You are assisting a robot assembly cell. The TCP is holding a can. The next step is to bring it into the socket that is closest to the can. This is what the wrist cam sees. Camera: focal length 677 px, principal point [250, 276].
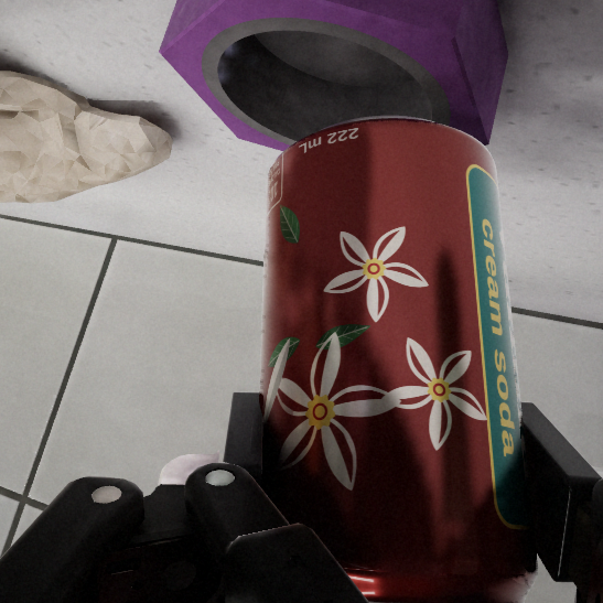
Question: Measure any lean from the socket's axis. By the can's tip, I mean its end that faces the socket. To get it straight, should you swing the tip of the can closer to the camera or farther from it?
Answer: closer

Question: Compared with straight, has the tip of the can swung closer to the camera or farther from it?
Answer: farther

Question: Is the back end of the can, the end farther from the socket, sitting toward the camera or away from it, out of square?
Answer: Toward the camera

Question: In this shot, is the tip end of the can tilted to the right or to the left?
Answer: It's tilted to the left.

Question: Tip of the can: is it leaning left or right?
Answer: Left.

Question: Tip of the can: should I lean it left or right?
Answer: Right.

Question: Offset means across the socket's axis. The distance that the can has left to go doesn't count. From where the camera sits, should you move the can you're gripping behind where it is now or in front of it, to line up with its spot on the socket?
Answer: Behind

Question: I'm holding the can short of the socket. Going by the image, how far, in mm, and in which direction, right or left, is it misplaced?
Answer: 18.7 mm, right

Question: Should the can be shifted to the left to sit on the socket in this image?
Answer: Yes
